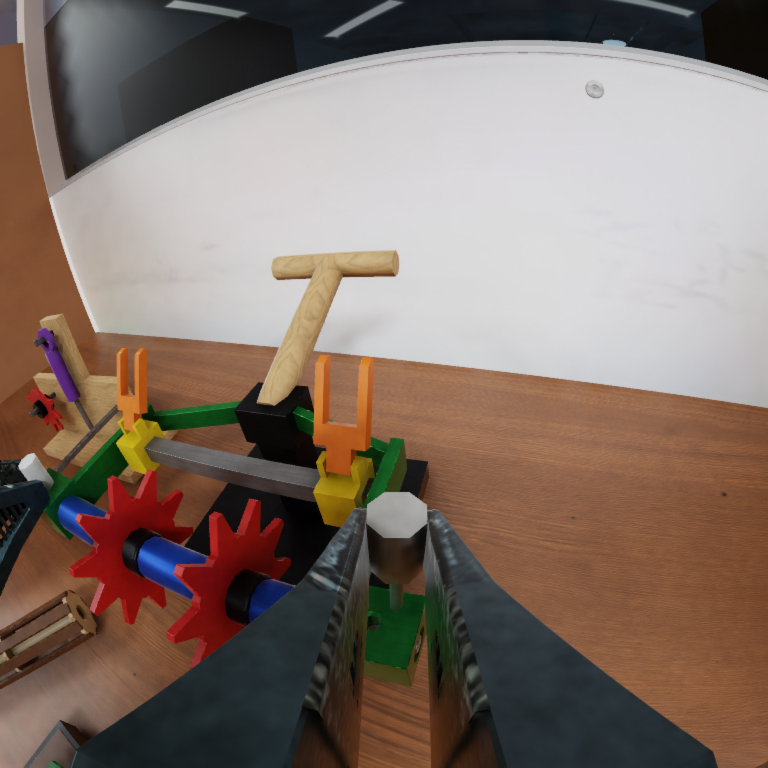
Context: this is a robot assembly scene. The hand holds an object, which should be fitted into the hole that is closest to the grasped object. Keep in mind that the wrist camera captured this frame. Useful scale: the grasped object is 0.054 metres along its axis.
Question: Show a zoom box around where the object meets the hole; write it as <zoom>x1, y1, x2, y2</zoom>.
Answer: <zoom>310, 520, 440, 650</zoom>
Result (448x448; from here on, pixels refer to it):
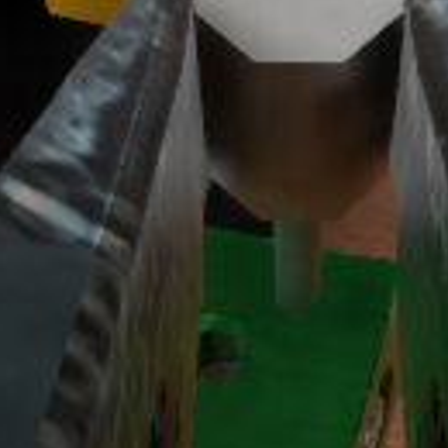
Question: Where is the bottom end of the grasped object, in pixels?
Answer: (298, 309)
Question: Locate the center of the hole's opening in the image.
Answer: (210, 351)
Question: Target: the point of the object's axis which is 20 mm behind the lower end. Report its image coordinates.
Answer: (298, 216)
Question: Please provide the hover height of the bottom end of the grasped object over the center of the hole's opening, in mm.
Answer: 2
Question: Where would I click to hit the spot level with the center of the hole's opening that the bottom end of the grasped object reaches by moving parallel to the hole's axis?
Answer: (300, 318)
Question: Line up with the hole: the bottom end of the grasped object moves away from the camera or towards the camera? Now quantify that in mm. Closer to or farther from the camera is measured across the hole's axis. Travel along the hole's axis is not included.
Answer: 1 mm towards
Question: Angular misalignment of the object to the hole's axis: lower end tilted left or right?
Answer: Left
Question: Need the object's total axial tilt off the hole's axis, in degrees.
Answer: 5
